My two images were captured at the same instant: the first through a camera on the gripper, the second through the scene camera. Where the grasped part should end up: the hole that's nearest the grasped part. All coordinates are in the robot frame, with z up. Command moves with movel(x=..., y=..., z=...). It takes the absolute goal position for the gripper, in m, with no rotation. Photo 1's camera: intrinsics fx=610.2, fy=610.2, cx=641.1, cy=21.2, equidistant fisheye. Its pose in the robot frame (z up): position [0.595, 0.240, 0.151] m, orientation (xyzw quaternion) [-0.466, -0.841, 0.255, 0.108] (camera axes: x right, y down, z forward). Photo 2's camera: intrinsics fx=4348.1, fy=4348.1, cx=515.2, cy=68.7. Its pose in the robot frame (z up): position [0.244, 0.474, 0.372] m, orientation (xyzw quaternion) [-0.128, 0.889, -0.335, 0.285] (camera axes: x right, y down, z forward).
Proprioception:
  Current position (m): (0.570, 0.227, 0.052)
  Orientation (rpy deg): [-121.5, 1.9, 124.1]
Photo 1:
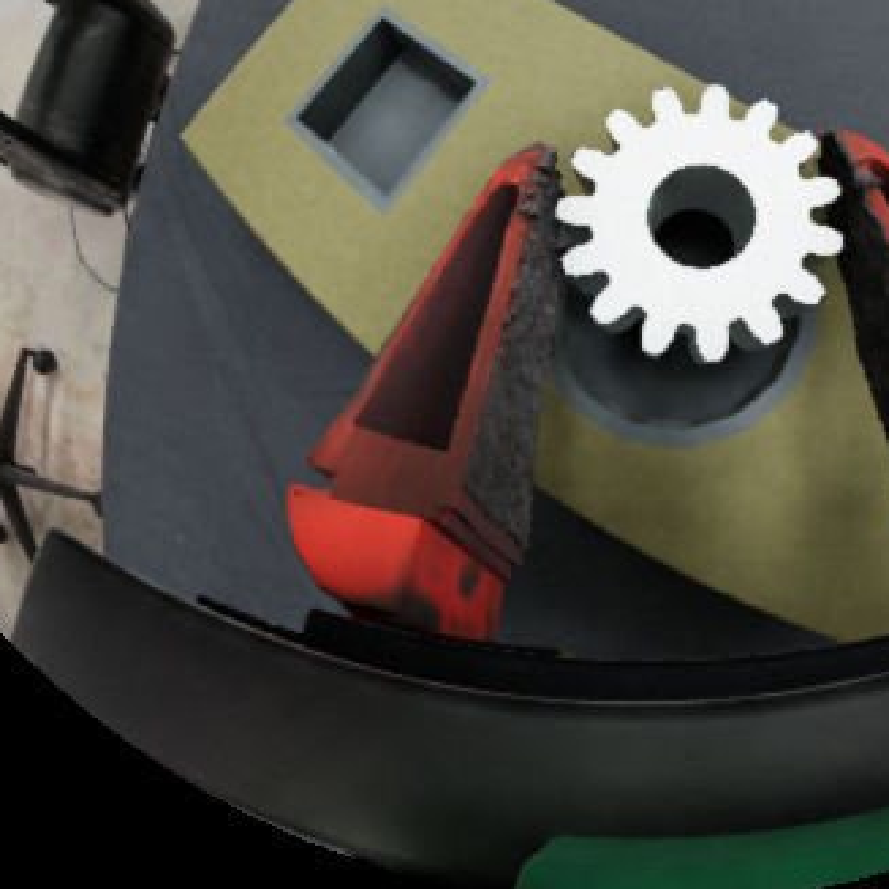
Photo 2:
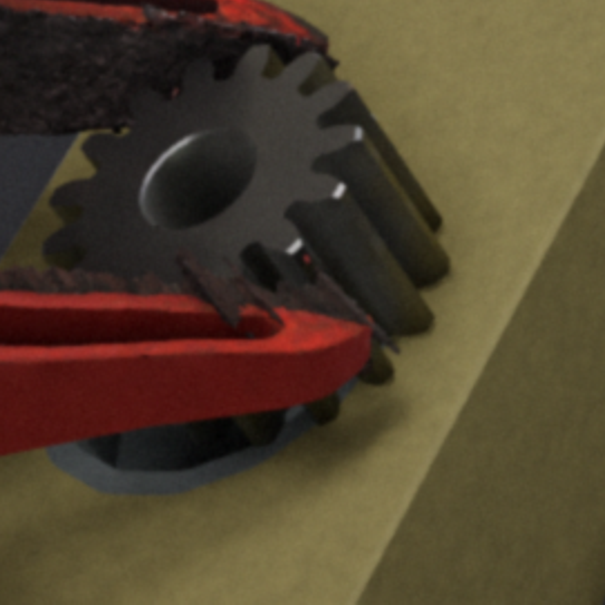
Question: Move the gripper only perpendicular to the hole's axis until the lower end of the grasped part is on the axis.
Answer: movel(x=0.581, y=0.230, z=0.052)
